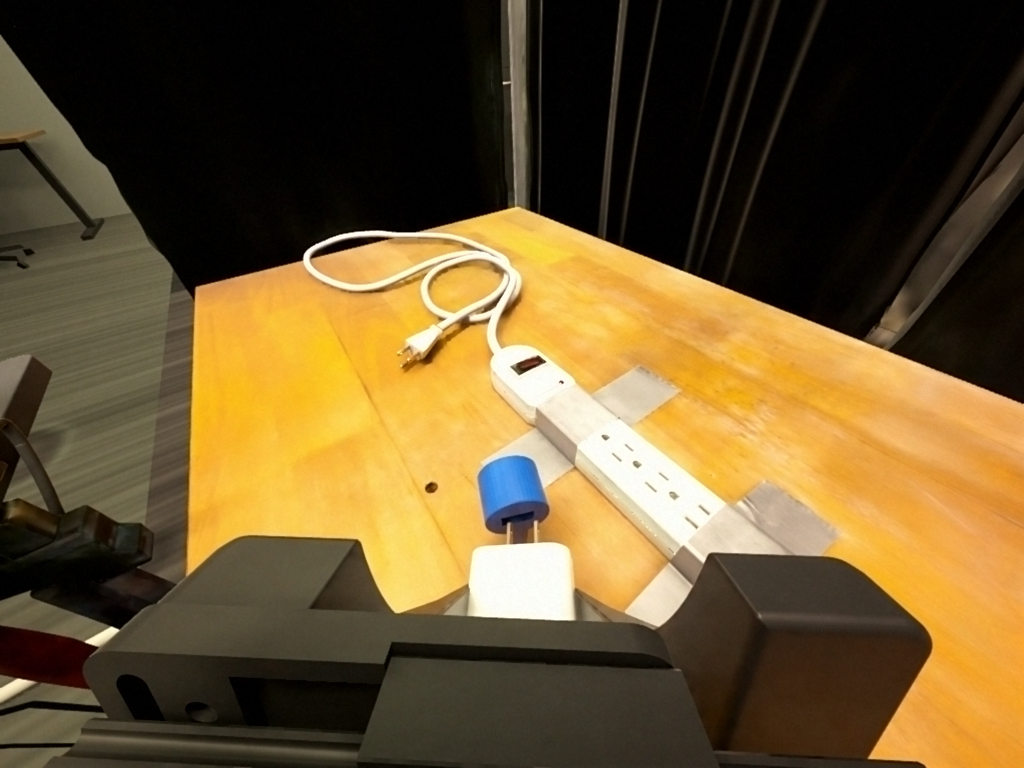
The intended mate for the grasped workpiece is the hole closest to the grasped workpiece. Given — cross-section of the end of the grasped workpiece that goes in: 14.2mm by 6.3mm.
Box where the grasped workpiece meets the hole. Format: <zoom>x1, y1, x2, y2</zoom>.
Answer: <zoom>440, 460, 620, 640</zoom>
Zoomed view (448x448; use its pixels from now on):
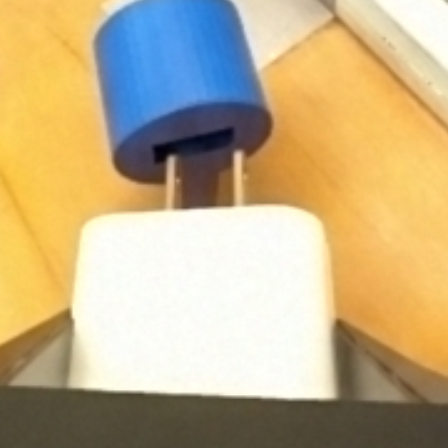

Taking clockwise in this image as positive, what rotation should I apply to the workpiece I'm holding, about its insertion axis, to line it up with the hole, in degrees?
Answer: +10.7°

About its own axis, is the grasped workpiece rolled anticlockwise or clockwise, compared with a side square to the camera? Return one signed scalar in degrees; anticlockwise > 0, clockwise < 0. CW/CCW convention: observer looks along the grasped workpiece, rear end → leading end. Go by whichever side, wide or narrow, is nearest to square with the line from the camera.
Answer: 11.9

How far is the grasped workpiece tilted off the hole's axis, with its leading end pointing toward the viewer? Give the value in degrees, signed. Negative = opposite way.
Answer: -3.6

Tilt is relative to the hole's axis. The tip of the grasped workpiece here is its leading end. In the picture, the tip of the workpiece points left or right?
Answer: right

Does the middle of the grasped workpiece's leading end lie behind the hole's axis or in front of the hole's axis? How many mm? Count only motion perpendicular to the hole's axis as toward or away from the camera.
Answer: 0.7 mm behind

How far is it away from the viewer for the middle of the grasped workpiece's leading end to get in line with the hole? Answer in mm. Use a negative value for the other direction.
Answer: -0.7

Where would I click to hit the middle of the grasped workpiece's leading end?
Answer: (207, 155)

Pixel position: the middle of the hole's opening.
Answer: (194, 145)

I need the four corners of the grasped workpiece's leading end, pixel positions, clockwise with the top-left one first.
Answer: (168, 150), (241, 145), (247, 160), (175, 165)

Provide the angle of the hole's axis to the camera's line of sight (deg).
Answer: 65.5

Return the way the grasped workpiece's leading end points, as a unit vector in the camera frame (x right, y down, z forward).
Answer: [0.04, -0.66, 0.75]

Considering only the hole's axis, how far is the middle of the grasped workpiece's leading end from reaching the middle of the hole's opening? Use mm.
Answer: 2.3 mm

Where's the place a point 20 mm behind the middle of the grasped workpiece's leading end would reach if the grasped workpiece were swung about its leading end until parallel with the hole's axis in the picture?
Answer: (235, 266)

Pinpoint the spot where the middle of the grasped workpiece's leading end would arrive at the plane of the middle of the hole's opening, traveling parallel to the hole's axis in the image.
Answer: (205, 144)
